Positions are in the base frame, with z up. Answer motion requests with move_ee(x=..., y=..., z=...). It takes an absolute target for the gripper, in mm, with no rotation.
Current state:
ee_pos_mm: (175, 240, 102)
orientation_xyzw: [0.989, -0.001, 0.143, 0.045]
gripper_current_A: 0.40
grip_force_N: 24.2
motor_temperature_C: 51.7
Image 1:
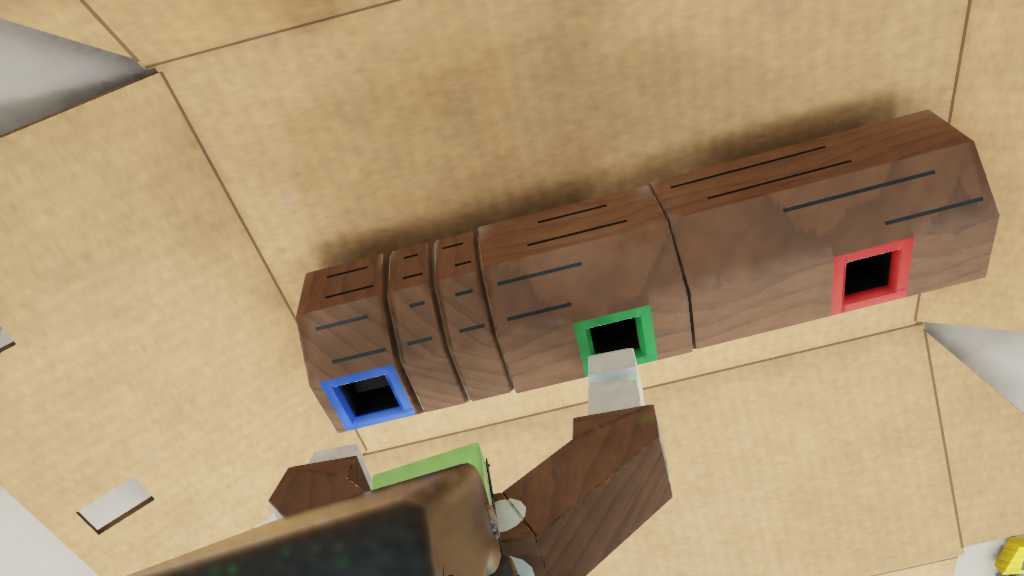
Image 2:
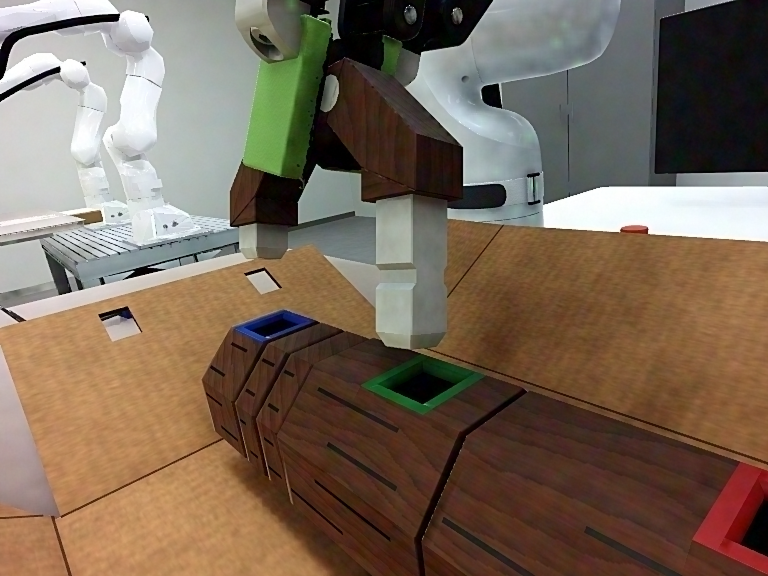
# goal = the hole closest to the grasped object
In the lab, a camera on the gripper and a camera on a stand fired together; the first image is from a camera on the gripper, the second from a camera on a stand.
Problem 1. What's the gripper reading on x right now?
175 mm

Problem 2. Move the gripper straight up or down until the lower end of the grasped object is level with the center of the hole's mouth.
move_ee(x=175, y=240, z=94)
